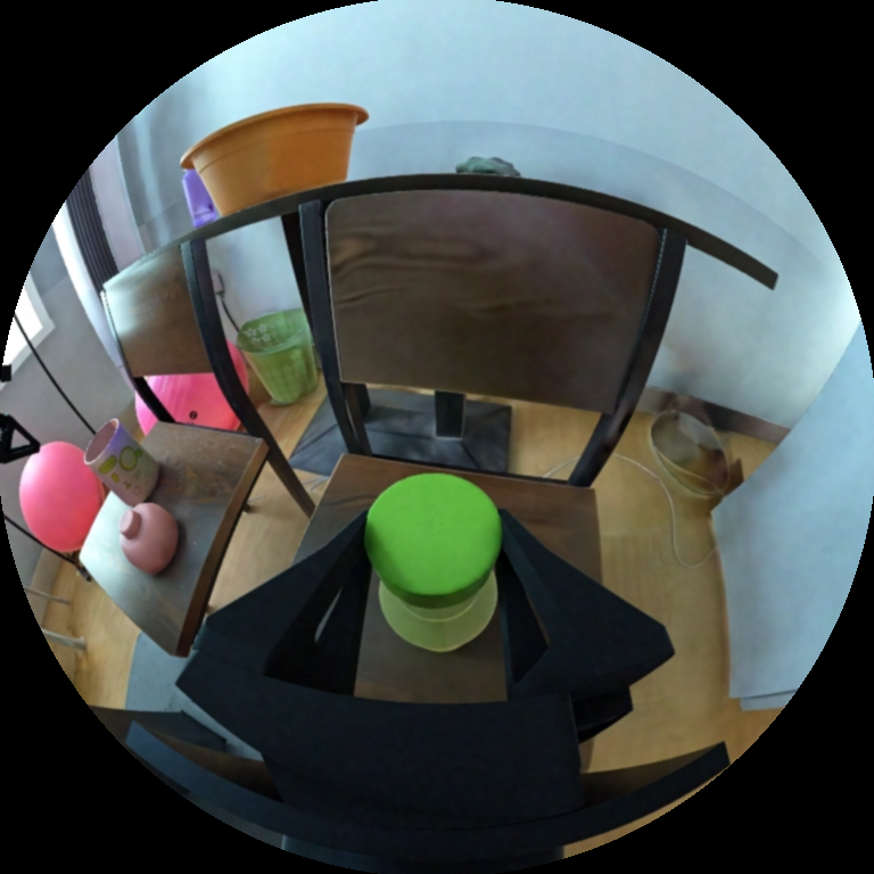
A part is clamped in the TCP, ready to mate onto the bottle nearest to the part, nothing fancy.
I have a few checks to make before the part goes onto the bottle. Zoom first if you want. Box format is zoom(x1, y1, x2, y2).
zoom(340, 460, 550, 670)
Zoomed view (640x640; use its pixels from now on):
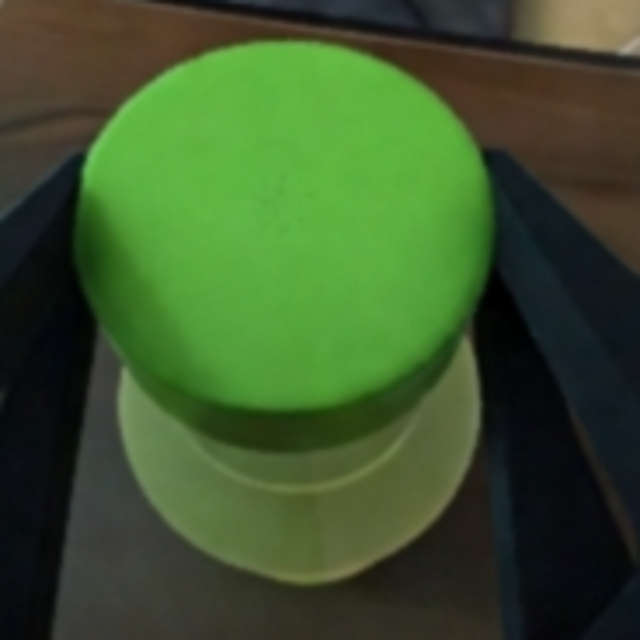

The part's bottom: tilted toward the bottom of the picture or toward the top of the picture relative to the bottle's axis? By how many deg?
Down, 4.0 deg

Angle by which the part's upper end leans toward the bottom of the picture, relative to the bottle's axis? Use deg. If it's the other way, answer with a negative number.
-4.0

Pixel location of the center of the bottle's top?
(295, 355)

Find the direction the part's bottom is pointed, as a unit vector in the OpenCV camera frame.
[0.02, 0.70, 0.72]

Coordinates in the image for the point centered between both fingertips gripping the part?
(286, 190)

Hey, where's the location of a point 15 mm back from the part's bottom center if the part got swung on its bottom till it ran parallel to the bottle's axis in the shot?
(283, 239)

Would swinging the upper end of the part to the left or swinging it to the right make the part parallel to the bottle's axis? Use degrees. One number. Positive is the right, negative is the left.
-0.3

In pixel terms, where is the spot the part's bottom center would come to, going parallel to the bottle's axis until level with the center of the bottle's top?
(292, 327)

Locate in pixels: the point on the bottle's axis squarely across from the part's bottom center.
(290, 312)

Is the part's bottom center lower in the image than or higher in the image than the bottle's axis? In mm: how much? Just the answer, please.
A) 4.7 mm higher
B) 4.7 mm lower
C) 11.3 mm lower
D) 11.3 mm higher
A

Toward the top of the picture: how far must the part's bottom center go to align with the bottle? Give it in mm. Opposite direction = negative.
-4.7

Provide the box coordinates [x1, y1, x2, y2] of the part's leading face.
[105, 127, 469, 455]

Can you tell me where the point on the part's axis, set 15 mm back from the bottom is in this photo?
(284, 231)

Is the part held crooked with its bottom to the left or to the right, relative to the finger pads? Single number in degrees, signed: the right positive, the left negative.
1.8

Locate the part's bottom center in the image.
(287, 279)
